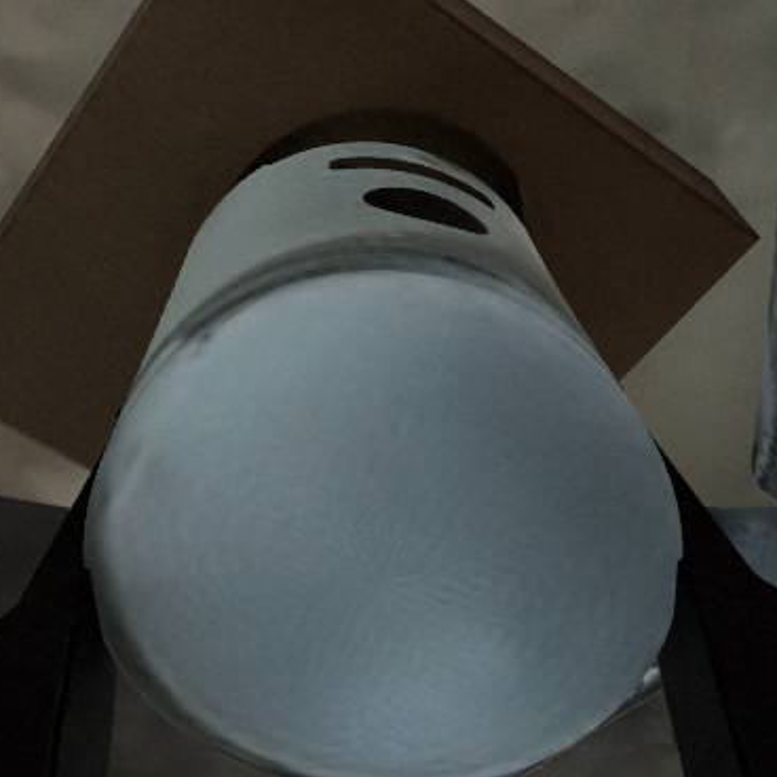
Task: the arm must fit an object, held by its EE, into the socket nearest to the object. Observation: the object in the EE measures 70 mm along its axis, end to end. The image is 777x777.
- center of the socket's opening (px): (369, 267)
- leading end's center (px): (356, 321)
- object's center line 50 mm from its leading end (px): (370, 485)
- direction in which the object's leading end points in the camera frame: [0.02, -0.32, 0.95]
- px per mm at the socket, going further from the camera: 5.1
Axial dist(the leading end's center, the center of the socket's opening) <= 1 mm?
no
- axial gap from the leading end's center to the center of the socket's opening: 24.7 mm
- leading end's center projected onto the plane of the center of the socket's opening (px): (347, 248)
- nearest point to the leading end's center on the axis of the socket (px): (381, 341)
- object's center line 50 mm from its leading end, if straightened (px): (382, 542)
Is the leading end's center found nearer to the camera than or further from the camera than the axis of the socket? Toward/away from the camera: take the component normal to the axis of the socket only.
nearer
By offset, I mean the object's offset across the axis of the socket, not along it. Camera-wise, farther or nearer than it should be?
Nearer
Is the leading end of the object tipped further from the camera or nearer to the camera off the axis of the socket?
further
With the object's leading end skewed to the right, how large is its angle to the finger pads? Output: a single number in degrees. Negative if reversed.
-1
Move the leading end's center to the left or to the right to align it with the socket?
right
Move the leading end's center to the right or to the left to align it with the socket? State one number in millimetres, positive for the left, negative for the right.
-3.3
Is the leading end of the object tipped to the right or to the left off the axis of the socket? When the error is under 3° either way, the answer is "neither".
neither
